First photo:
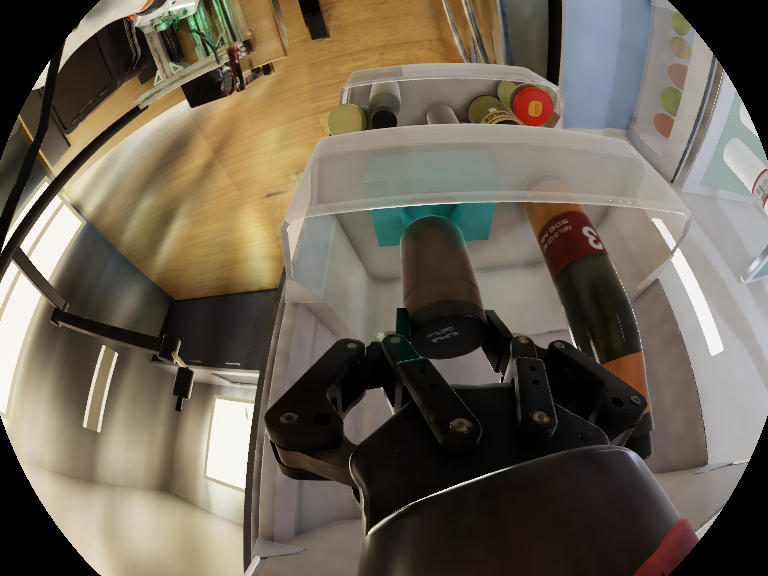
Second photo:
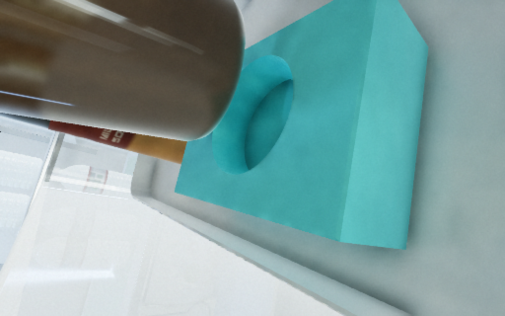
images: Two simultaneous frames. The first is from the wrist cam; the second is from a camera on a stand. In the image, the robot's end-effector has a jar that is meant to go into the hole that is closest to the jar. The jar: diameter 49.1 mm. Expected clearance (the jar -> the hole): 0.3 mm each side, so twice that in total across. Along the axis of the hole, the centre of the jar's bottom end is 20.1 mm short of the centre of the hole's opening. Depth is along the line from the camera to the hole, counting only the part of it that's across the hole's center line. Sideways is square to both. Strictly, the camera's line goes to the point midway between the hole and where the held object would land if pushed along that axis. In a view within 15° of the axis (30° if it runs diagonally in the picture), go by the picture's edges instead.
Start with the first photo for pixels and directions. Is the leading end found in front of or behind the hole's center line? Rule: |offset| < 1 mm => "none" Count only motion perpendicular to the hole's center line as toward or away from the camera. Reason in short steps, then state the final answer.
The first photo: leading end at (430, 239), hole at (432, 215)
The second photo: leading end at (210, 73), hole at (245, 114)
Let g be the gap along the axis, d the offset away from the first photo's camera, and s the offset to the right in the first photo
s ≈ -3.4 mm
In the first photo it looks 18.3 mm out along the axis: 0.67 g + 0.74 d + 0.01 s = 18.3
In the second photo it looks -7.4 mm across the axis (down is positive): -0.89 d + 0.45 s = -7.4
Solving: g = 20.1 mm, d = 6.6 mm
Answer: behind

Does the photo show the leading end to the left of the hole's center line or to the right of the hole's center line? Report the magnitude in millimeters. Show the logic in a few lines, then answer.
Leading end at (430, 239), hole at (432, 215)
Gap along the axis ≈ 20.1 mm
Pushed straight in, it lands at (428, 221)
Its miss has a component of 4.2 px to the left
Scale that way ≈ 1.21 px/mm
Offset = 4.2 / 1.21 = 3.5 mm
Answer: left, 3.5 mm

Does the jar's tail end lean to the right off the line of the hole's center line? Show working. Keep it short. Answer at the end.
Leading end at (430, 239)
50 mm back along its center line: (439, 286)
If it were straight, that would be at (437, 293)
The difference has a component of 3.1 px to the right
At about 1.49 px/mm, that's 3.1 / 1.49 = 2.1 mm
Its tail end leans asin(2.1 / 50) = 2° that way, so its leading end points to the left
Answer: yes

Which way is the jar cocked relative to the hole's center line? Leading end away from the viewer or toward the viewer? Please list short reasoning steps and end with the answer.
If it were straight, the jar would be seen about 47° from end-on
It's seen about 38° from end-on
Its tail end leans 47 - 38 = 9° toward the viewer, so its leading end points away from the viewer
Answer: away
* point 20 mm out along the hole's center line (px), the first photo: (434, 232)
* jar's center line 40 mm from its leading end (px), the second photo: (70, 26)
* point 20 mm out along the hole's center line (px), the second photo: (202, 93)
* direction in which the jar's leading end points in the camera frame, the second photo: [0.80, 0.11, 0.59]
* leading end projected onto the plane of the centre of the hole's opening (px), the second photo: (253, 97)
